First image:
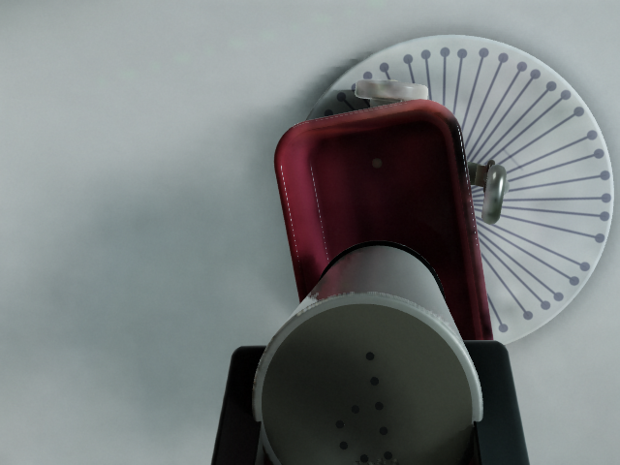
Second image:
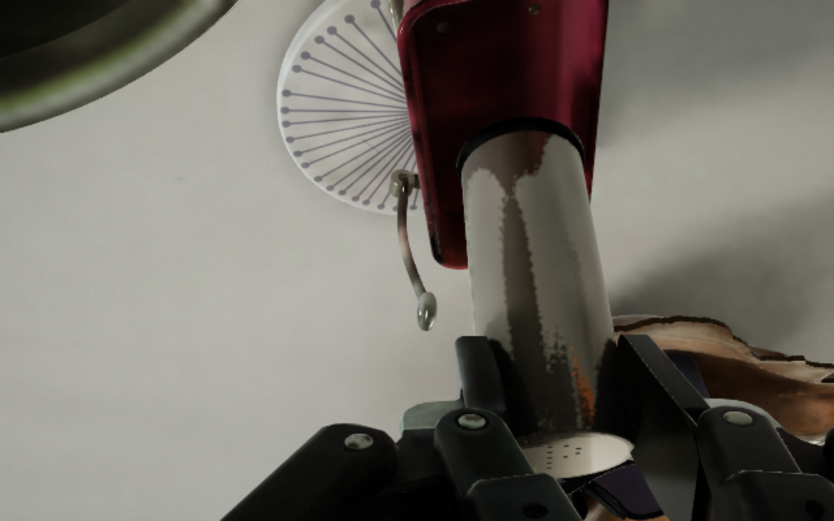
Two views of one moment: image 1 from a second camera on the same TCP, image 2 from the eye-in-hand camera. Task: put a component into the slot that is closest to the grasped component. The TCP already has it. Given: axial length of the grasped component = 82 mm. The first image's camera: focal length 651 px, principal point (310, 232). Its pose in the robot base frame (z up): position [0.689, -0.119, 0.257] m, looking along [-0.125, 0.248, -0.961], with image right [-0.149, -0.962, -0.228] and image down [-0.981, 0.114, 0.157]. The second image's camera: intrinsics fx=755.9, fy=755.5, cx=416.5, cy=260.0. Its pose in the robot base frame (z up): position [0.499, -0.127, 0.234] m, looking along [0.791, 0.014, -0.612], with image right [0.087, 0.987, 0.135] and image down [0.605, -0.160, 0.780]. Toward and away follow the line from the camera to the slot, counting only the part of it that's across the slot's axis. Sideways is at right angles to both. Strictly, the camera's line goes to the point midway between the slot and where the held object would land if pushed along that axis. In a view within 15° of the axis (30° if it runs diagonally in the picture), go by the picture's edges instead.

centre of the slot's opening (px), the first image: (389, 299)
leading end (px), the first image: (379, 304)
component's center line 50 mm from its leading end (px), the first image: (372, 351)
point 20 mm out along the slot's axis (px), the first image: (379, 321)
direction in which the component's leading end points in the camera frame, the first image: [0.13, -0.06, 0.99]
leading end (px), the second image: (519, 159)
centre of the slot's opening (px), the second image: (508, 149)
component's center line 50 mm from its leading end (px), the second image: (541, 323)
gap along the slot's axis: 0.4 cm
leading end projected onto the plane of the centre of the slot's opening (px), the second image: (516, 148)
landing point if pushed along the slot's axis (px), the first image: (381, 300)
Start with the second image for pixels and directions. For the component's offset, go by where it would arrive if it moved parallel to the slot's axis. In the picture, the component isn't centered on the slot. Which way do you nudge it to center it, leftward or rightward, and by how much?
Leftward, 2 mm
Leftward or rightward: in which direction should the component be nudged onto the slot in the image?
Leftward
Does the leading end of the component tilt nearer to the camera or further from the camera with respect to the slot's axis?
nearer
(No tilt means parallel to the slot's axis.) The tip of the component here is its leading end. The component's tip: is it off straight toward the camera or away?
Toward, by 3°.
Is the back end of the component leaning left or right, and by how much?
Left, 7°
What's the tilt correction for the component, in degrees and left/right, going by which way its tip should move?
7° left
